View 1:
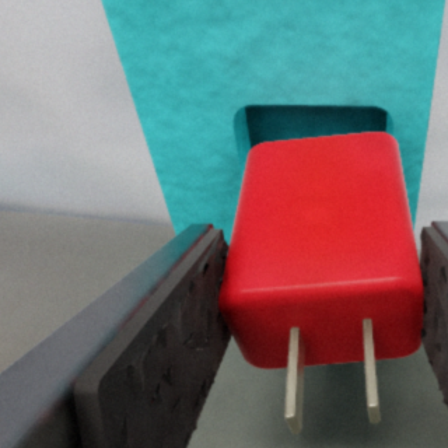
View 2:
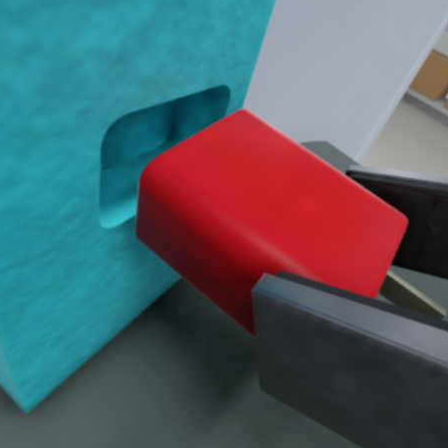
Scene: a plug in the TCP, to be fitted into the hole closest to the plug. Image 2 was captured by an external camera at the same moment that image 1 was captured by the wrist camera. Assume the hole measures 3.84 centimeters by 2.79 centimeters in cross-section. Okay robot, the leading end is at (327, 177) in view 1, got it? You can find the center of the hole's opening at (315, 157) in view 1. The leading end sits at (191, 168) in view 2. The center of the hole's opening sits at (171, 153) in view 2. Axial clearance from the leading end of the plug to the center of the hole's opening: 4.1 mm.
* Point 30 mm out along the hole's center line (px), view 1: (311, 235)
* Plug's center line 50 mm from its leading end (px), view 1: (327, 349)
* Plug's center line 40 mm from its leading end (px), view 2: (332, 275)
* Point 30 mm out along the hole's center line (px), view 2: (280, 228)
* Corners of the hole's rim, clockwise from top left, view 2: (101, 121), (235, 81), (209, 170), (98, 236)
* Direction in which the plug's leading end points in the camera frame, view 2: [-0.79, -0.59, 0.20]
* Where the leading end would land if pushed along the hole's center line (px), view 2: (178, 160)
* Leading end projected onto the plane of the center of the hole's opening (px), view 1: (327, 168)

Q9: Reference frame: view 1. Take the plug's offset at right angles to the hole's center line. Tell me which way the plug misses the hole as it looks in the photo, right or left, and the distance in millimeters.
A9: Right, 3.2 millimeters

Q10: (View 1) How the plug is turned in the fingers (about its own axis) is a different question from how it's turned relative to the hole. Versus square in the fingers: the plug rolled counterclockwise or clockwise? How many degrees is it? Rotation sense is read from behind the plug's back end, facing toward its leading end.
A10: Counterclockwise, 7°

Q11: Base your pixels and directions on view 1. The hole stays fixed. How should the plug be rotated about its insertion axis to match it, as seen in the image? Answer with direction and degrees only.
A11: clockwise 7 degrees

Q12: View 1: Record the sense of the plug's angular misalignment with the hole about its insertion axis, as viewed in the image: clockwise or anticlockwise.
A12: anticlockwise

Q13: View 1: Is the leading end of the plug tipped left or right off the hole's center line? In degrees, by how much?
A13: Left, 1°

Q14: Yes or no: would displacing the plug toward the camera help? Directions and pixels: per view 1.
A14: Yes

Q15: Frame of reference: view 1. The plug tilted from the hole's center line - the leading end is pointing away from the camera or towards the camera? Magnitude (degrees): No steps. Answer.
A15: Towards, 4°

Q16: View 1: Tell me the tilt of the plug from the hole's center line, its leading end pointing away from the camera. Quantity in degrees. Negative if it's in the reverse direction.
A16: -4

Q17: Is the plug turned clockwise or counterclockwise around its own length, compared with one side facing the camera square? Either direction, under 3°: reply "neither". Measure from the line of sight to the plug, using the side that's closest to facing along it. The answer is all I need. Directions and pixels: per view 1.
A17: Counterclockwise
